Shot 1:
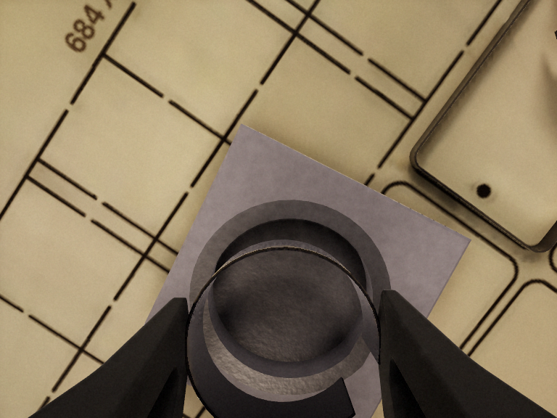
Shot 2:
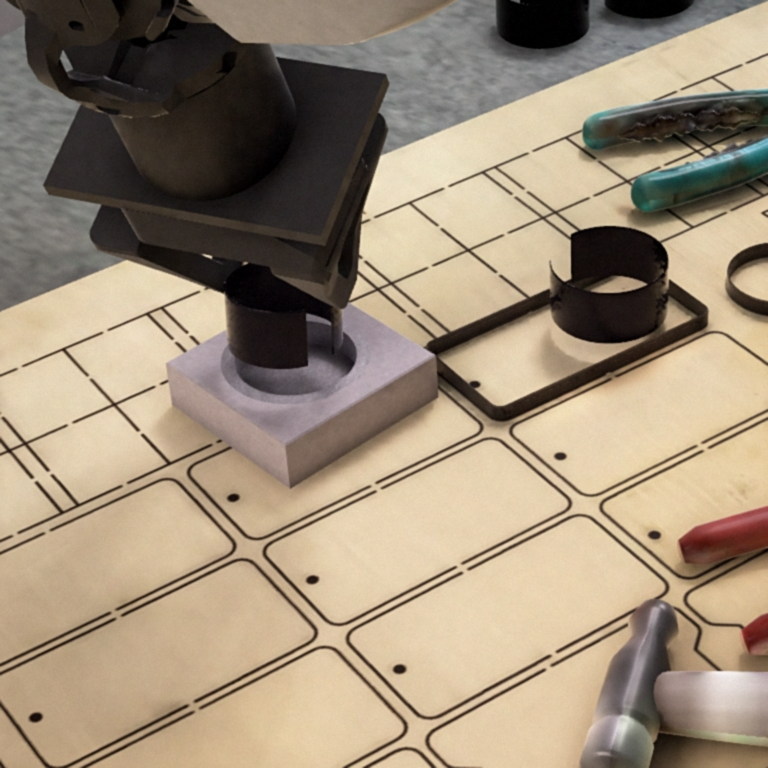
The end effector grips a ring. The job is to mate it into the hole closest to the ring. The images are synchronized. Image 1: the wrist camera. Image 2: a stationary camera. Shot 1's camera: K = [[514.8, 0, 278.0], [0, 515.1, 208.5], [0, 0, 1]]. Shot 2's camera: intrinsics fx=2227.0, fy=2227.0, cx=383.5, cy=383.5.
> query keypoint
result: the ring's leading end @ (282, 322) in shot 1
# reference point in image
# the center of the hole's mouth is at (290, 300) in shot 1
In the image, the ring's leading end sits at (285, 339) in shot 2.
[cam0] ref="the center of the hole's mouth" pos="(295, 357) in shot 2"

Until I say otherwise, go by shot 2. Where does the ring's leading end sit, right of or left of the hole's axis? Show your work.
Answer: Leading end at (285, 339), hole at (295, 357)
Gap along the axis ≈ 10.0 mm
Pushed straight in, it lands at (287, 360)
Its miss has a component of 8.5 px left
Scale that way ≈ 2.65 px/mm
Offset = 8.5 / 2.65 = 3.2 mm
Answer: left
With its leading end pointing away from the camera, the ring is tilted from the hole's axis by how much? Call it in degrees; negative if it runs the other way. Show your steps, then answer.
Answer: Leading end at (285, 339)
20 mm back along its center line: (283, 292)
If it were straight, that would be at (280, 296)
The difference has a component of 3.5 px away from the camera
At about 1.56 px/mm, that's 3.5 / 1.56 = 2.2 mm
Its back end leans asin(2.2 / 20) = 6° that way, so its leading end points toward the camera
Answer: -6
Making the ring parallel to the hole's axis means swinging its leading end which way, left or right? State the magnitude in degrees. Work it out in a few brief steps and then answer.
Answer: Leading end at (285, 339)
20 mm back along its center line: (283, 292)
If it were straight, that would be at (280, 296)
The difference has a component of 3.2 px right
At about 2.71 px/mm, that's 3.2 / 2.71 = 1.2 mm
Its back end leans asin(1.2 / 20) = 3° that way, so its leading end points left
Answer: 3° right
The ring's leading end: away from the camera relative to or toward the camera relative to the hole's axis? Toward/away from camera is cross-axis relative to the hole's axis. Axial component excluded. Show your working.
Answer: Shot 2: leading end at (285, 339), hole at (295, 357)
Shot 1: leading end at (282, 322), hole at (290, 300)
Let g be the gap along the axis, d the offset away from shot 2's camera, and s the offset to the right in shot 2
s ≈ -3.2 mm
In shot 2 it looks 7.1 mm out along the axis: 0.8 g + 0.6 d = 7.1
In shot 1 it looks 5.6 mm out along the axis: 0.31 g - 0.87 d - 0.39 s = 5.6
Solving: g = 10.0 mm, d = -1.5 mm
Answer: toward
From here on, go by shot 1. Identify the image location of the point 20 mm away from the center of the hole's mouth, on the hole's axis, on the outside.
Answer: (291, 325)
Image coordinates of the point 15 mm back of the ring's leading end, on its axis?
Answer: (282, 337)
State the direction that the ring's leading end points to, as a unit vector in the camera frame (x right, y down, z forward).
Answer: [0.00, -0.01, 1.00]
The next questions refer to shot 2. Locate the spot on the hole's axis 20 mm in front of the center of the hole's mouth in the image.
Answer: (290, 314)
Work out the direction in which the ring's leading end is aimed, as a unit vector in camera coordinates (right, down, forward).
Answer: [0.01, 0.86, 0.52]
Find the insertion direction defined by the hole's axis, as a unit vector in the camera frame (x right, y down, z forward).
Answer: [0.06, 0.79, 0.61]
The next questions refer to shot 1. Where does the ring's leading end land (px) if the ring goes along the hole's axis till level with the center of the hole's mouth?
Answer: (282, 309)
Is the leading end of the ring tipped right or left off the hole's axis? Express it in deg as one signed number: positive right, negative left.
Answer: 0
